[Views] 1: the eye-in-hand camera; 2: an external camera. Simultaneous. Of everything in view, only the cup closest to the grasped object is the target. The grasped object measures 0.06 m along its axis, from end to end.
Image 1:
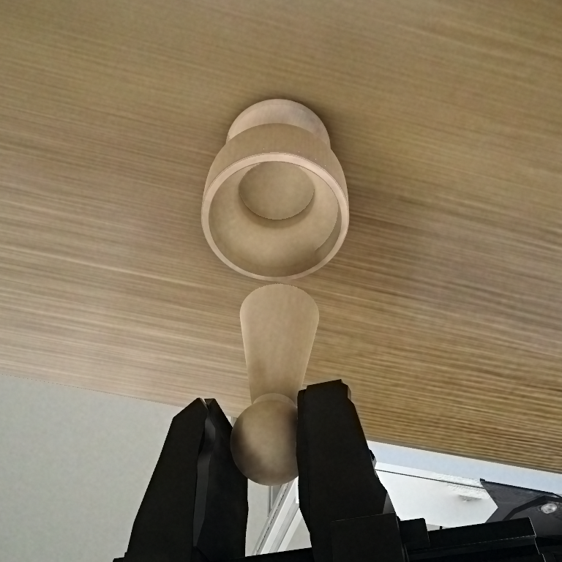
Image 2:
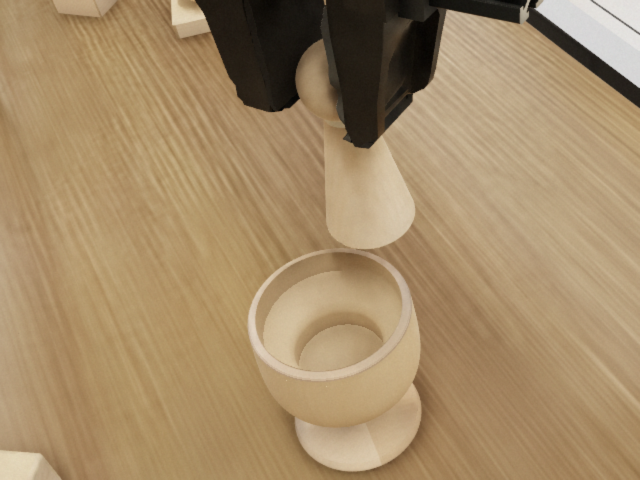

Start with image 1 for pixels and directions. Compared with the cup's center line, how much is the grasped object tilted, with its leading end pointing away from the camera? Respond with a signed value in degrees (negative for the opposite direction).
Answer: 2
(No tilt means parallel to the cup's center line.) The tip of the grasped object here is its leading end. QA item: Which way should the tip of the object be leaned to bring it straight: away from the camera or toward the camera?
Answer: The tip should be leaned 2° toward the camera.
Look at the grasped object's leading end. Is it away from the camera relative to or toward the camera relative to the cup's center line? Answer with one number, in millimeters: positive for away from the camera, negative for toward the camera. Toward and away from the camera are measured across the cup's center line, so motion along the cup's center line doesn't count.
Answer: 22.1
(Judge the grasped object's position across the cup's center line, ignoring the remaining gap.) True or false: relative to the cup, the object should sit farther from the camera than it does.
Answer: False
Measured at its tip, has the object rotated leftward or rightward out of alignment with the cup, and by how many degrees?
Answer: Rightward, 2°
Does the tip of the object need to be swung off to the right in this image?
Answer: No.
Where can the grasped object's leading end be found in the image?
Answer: [279, 315]
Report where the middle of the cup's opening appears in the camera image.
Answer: [275, 222]
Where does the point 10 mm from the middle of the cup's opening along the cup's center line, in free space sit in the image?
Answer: [274, 239]
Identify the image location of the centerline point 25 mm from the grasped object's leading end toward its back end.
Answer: [276, 371]
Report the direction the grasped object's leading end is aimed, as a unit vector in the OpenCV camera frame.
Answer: [0.03, -0.56, 0.82]
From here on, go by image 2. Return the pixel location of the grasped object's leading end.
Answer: [370, 214]
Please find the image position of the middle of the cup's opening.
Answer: [328, 309]
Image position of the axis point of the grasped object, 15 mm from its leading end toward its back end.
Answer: [361, 178]
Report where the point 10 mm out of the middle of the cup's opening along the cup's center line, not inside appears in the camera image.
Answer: [321, 287]
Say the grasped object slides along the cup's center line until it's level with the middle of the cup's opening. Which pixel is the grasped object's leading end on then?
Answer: [380, 261]
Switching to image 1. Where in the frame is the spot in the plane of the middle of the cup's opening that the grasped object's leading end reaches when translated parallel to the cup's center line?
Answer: [280, 278]
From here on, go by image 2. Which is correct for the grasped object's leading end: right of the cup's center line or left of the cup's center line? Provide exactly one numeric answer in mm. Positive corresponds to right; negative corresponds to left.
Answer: 18.2
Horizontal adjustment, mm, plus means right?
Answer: -18.2 mm
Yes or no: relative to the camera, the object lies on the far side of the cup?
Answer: Yes
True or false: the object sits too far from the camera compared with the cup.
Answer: True
